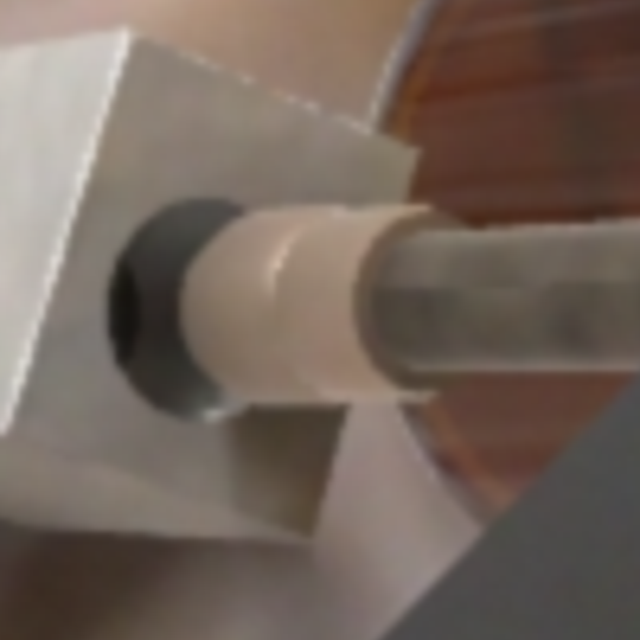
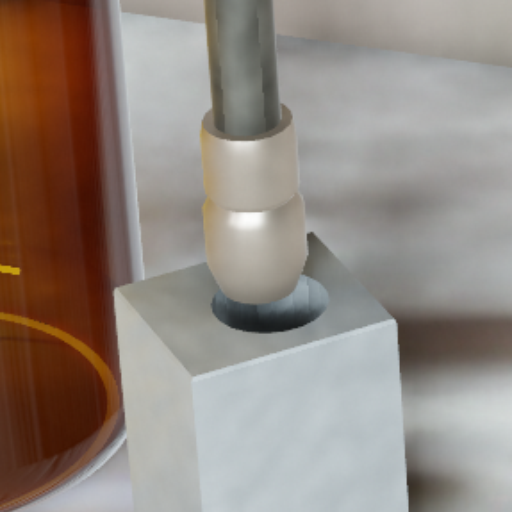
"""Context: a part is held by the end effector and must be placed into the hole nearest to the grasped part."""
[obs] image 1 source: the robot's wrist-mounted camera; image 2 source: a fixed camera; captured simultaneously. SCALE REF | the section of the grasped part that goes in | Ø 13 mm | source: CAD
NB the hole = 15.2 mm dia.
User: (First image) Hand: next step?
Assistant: Move the part 1.9 mm toward the viewer. Then slide it straight in.
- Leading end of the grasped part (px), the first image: (233, 308)
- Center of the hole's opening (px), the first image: (204, 308)
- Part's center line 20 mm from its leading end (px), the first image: (382, 303)
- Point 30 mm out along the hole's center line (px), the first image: (432, 299)
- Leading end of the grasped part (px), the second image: (259, 291)
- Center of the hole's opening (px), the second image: (270, 302)
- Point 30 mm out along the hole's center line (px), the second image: (254, 100)
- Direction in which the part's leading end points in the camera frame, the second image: [0.08, 0.87, 0.49]
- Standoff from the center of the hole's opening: 0.9 mm
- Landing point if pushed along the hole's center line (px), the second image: (260, 296)
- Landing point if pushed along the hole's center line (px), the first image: (227, 308)
